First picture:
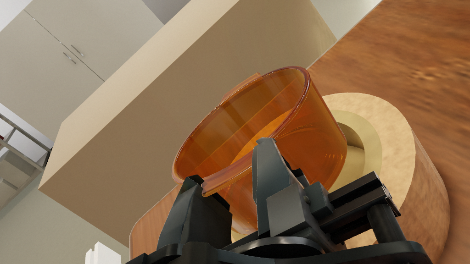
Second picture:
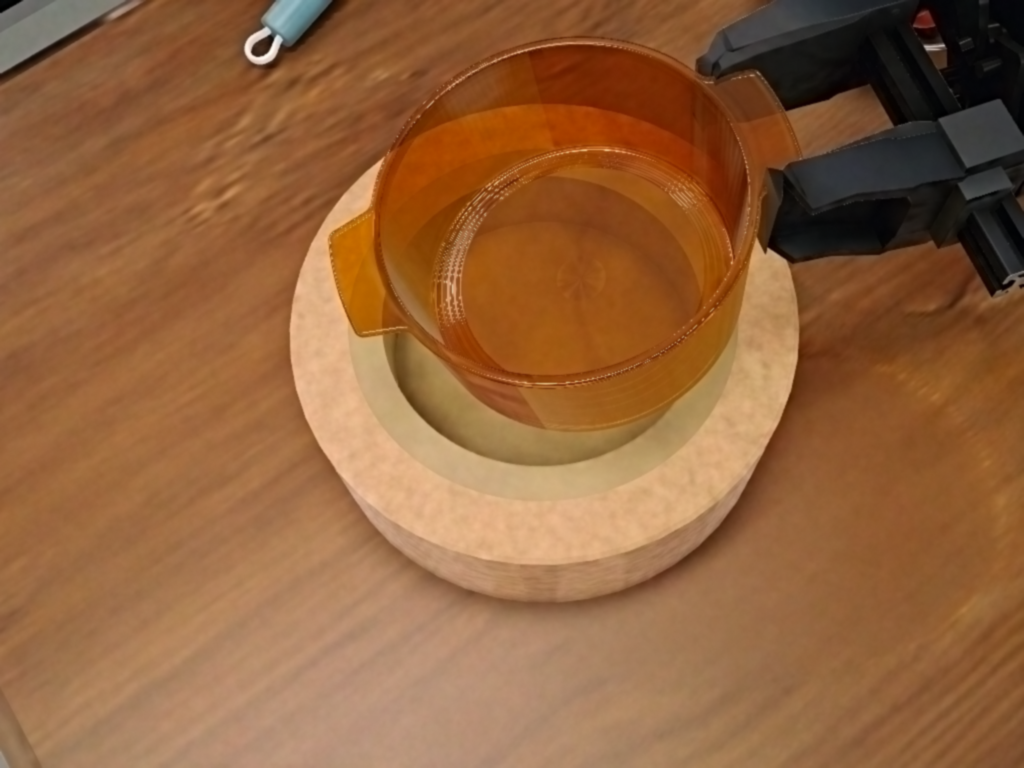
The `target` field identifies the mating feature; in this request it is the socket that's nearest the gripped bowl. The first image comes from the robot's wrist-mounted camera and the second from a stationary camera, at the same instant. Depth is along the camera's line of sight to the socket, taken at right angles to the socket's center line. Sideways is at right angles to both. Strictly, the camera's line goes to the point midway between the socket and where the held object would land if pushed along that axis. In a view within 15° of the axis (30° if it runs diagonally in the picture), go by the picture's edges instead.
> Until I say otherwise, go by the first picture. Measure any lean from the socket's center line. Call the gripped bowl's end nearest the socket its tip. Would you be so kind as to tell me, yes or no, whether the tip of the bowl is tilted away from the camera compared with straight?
No
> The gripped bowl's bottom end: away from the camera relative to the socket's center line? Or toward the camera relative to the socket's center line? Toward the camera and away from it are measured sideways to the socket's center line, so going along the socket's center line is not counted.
Toward
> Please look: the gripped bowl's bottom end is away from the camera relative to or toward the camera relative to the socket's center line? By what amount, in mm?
8.8 mm toward
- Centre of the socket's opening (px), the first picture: (295, 175)
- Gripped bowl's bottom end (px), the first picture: (281, 175)
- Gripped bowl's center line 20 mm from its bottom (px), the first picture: (259, 149)
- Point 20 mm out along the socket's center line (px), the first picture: (276, 154)
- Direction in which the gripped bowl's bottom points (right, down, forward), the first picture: [0.60, 0.72, 0.35]
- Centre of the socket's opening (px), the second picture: (541, 313)
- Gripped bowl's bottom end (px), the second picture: (582, 282)
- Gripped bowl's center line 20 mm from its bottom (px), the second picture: (571, 244)
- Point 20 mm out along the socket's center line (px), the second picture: (539, 276)
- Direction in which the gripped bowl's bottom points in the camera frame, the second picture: [0.19, 0.34, 0.92]
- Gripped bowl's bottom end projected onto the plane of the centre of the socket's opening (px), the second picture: (581, 308)
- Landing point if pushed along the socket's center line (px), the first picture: (295, 190)
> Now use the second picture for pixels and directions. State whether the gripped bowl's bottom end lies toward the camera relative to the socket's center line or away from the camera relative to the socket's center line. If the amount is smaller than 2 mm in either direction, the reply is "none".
none
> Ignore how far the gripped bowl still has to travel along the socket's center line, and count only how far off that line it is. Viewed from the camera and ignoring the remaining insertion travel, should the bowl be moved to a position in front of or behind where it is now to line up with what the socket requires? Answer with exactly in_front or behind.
in_front
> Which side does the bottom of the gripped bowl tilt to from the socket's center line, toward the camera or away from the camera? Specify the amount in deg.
2° away
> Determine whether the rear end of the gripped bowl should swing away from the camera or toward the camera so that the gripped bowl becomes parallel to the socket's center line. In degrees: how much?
2° away
